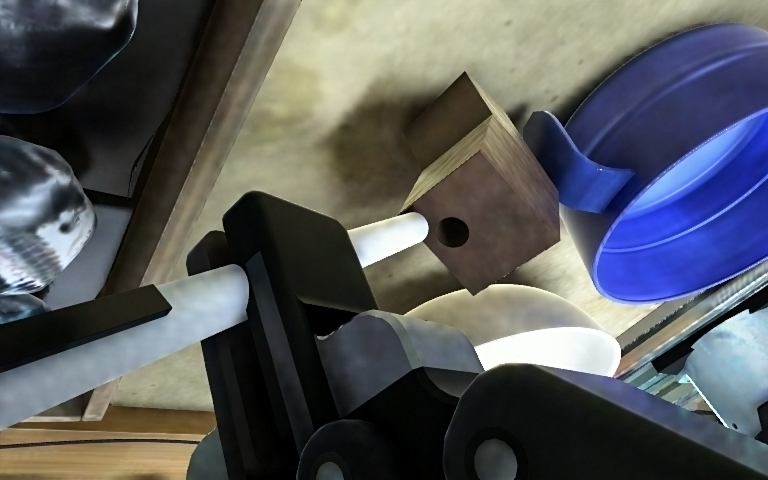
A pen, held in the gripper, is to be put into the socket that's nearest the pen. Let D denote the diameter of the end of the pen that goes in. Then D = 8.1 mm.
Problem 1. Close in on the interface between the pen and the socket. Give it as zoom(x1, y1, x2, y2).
zoom(330, 180, 480, 330)
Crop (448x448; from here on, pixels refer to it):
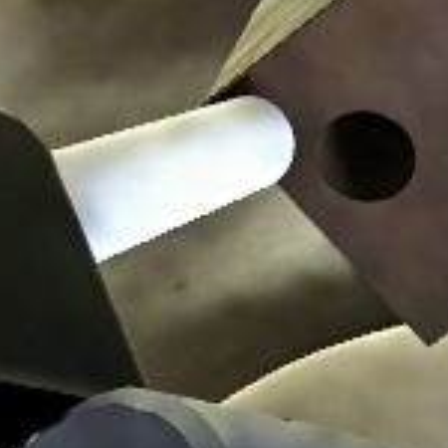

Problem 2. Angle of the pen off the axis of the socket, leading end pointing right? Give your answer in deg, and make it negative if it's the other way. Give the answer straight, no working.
13

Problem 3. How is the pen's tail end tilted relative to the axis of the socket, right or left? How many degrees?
13 degrees left

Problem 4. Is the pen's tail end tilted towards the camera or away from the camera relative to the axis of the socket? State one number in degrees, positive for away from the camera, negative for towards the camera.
-14

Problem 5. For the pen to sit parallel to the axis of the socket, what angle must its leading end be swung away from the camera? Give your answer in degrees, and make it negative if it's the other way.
-14

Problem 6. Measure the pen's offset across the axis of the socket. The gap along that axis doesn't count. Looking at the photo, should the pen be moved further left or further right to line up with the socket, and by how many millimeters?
Further right, 9.6 mm

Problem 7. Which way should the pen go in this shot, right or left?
It should go right.
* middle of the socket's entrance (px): [365, 157]
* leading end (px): [255, 140]
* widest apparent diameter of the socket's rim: 102 px
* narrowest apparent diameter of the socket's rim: 89 px
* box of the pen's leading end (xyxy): [211, 94, 299, 186]
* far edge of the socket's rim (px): [348, 198]
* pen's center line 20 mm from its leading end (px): [169, 172]
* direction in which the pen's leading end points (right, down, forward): [0.38, -0.14, 0.91]
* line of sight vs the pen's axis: 21 degrees
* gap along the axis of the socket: 3.8 mm
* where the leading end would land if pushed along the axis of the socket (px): [263, 122]
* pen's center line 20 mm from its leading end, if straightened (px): [203, 250]
